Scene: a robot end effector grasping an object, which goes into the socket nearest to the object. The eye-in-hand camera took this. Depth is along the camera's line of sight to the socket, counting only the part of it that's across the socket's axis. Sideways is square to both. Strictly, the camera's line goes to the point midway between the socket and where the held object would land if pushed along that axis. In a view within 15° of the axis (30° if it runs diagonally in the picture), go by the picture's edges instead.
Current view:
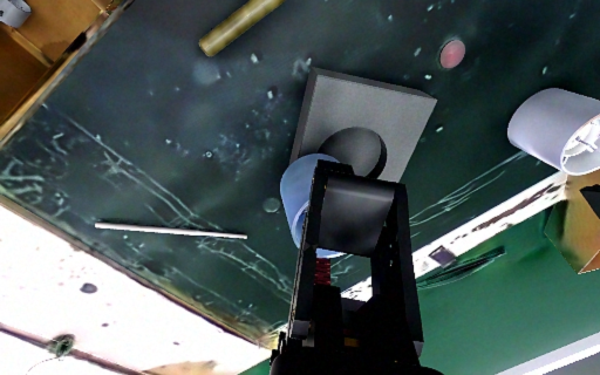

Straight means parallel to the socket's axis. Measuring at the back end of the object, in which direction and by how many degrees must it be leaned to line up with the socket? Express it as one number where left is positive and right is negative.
+6°
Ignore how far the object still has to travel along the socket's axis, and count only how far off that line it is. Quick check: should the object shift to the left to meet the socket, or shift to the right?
It should shift to the right.
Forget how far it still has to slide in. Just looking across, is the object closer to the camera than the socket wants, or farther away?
farther away
